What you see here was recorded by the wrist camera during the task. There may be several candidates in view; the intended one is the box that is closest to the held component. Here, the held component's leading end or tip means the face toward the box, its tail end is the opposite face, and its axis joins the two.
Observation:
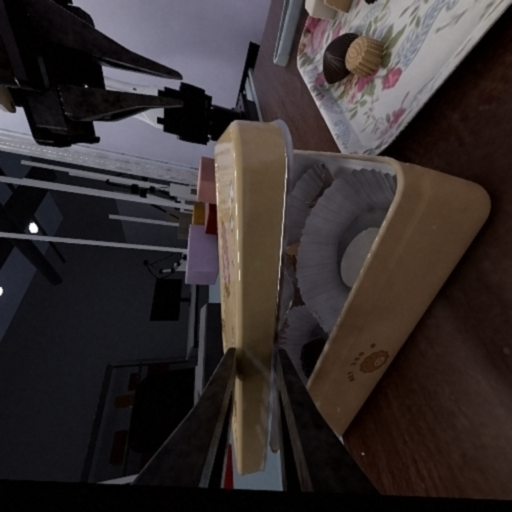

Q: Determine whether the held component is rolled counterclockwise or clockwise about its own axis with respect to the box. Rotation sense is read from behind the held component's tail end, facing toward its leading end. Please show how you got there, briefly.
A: Across its leading end, its midline runs from [248, 390] to [252, 133]
Matched to the box, that would run from [246, 384] to [255, 133]
So it's rolled about 3° counterclockwise
=> counterclockwise

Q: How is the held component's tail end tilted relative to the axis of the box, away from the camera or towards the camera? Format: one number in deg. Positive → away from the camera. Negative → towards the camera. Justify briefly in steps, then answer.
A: If it were straight, the held component would be seen about 73° from end-on
It's seen about 80° from end-on
Its tail end leans 80 - 73 = 7° away from the camera, so its leading end points towards the camera
=> 7

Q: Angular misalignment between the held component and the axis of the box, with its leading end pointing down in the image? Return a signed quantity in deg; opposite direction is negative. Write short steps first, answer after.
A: Leading end at [249, 295]
10 mm back along its center line: [235, 297]
If it were straight, that would be at [235, 295]
The difference has a component of 1.9 px down in the image
At about 1.51 px/mm, that's 1.9 / 1.51 = 1.3 mm
Its tail end leans asin(1.3 / 10) = 7° that way, so its leading end points up in the image
=> -7

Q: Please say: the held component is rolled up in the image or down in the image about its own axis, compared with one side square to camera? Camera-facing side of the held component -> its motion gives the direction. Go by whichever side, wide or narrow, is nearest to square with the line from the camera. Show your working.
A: Across its leading end, its midline runs from [248, 390] to [252, 133]
Square to the camera, that would run from [265, 458] to [237, 167]
So it's rolled about 34° down in the image
=> down

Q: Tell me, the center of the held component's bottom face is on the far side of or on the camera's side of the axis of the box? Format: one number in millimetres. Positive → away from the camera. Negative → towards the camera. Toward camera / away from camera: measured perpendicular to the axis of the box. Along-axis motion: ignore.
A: 0.9

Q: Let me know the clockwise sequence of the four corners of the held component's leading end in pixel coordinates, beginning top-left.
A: [236, 142], [300, 109], [266, 483], [238, 339]

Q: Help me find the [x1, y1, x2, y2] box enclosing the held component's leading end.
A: [236, 109, 300, 483]

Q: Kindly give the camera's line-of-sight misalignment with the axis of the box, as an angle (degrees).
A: 65

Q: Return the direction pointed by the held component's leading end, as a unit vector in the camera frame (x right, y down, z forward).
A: [0.98, -0.06, 0.21]

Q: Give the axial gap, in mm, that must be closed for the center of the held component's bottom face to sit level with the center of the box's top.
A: 21.5 mm

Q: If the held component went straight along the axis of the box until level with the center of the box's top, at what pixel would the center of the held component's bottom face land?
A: [278, 296]
